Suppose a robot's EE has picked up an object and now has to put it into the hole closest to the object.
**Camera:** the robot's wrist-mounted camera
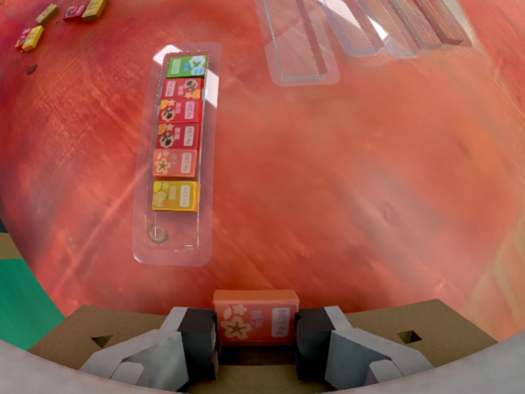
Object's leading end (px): (256, 337)
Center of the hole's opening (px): (255, 355)
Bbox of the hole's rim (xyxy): [209, 344, 302, 364]
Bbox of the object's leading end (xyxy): [218, 330, 295, 344]
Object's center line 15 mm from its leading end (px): (255, 302)
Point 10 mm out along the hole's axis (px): (255, 332)
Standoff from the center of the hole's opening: 0.8 cm
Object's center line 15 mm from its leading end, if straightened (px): (255, 299)
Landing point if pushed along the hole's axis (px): (256, 355)

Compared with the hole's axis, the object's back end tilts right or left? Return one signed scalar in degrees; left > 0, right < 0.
-0.2

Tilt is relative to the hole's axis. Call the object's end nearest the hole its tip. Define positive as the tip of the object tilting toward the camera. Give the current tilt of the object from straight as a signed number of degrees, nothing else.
-6.1

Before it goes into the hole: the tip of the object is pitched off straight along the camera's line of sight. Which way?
Away from the lens
